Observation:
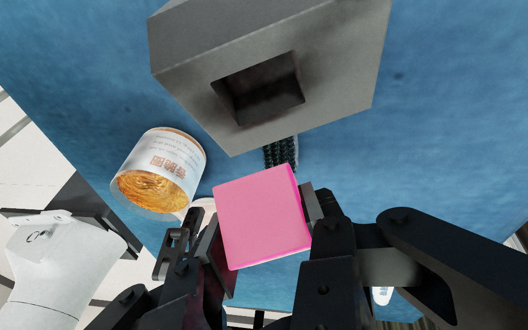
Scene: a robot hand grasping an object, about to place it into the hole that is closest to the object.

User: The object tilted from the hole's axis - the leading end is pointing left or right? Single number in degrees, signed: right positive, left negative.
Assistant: 0

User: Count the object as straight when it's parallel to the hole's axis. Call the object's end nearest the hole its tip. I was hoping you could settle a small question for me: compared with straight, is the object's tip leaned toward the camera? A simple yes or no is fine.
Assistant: Yes

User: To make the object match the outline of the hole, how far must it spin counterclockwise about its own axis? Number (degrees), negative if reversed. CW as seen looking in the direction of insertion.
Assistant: +1

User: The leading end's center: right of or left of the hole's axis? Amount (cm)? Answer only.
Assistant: left, 1.4 cm

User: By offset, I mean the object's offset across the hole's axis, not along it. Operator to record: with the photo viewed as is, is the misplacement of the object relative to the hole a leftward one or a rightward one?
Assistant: Leftward

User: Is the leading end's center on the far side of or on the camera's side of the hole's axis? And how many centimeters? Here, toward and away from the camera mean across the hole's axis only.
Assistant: far side, 1.6 cm

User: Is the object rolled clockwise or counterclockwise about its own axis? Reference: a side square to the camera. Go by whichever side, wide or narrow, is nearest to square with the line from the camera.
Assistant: counterclockwise
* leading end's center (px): (258,183)
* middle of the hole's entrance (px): (263,93)
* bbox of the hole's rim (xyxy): [209, 48, 305, 126]
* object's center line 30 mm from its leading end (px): (275,244)
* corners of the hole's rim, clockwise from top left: (209,83), (295,48), (305,102), (239,126)
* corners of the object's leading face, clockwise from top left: (210,186), (288,161), (297,181), (236,200)
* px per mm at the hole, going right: 2.0
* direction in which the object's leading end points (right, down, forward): [-0.26, -0.90, 0.34]
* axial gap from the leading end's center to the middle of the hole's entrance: 3.9 cm
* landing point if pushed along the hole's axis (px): (242,119)
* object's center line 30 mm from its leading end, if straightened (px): (274,244)
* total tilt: 4 degrees
